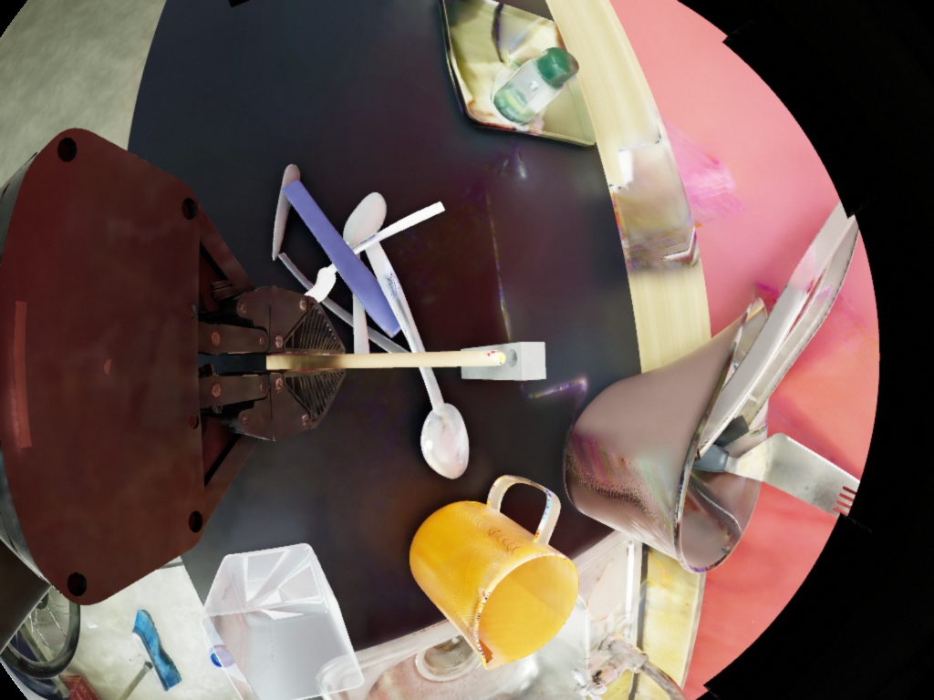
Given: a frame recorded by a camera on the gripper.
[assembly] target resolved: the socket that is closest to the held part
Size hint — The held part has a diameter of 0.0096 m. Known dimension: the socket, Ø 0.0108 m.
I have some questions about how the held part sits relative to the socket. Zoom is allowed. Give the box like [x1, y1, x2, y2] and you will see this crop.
[440, 320, 540, 420]
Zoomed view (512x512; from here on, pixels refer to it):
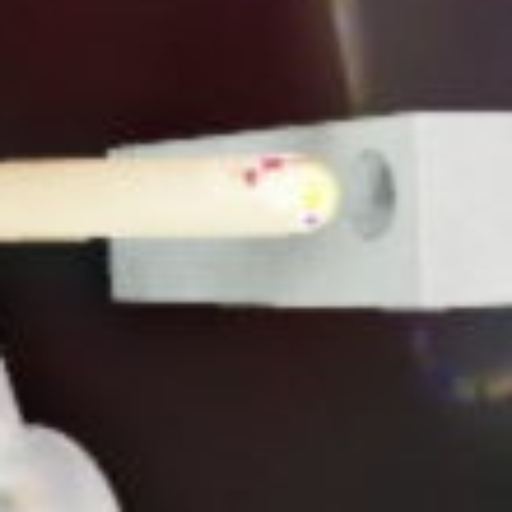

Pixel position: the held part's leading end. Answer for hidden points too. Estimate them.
[332, 193]

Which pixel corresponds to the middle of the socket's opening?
[369, 194]

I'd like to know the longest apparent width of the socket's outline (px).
91 px

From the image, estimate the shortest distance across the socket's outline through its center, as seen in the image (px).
52 px

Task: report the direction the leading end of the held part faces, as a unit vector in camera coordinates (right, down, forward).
[0.91, -0.01, 0.41]

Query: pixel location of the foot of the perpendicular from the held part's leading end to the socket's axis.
[368, 194]

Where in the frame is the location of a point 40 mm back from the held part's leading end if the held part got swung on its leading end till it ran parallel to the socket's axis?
[27, 200]

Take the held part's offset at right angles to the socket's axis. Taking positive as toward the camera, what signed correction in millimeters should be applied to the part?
+7.5 mm

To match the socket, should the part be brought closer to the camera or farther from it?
Closer

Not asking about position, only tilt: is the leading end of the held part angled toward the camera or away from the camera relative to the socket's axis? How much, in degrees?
Toward, 3 degrees

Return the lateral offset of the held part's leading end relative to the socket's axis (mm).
7.5 mm
